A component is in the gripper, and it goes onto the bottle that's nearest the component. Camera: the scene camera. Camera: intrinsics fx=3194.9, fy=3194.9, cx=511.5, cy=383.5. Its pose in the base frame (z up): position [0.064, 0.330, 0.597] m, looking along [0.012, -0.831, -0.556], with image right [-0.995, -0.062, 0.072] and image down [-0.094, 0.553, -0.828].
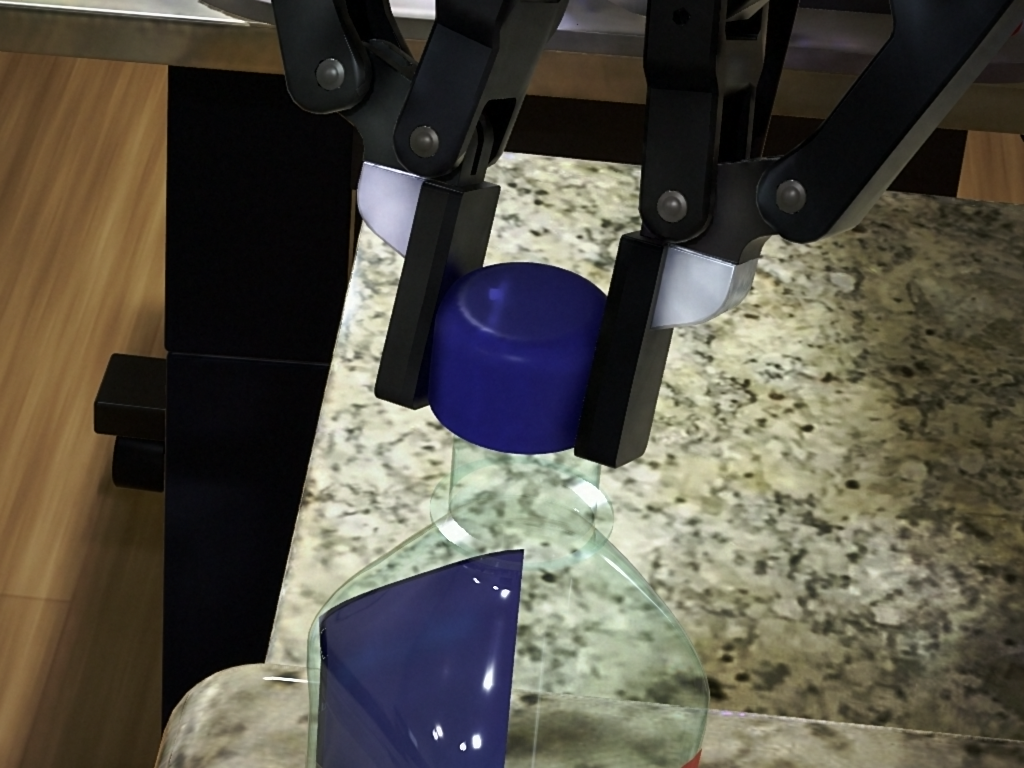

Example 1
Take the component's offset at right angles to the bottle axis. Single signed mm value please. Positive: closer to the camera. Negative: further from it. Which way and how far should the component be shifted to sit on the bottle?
1.9
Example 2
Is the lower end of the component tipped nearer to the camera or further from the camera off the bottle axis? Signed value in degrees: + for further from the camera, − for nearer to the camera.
1.1
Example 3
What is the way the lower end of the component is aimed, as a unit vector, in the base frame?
[0.01, -0.02, -1.00]
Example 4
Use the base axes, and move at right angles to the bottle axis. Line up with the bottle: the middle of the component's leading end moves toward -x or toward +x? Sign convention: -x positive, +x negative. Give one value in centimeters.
0.20
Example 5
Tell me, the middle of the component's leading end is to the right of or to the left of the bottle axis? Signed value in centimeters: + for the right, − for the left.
-0.20
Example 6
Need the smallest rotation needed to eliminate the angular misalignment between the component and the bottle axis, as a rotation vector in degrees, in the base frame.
[1, 0, 0]
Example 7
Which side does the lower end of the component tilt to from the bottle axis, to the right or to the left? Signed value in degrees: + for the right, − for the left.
-0.3
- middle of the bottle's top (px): [528, 443]
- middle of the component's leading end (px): [520, 401]
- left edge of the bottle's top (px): [452, 437]
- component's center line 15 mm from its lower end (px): [527, 327]
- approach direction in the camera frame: [-0.07, 0.83, 0.56]
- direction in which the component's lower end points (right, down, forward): [-0.08, 0.82, 0.57]
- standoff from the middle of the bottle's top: 0.72 cm
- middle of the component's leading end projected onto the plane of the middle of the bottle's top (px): [517, 436]
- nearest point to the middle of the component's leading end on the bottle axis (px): [531, 408]
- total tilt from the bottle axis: 1.1 degrees
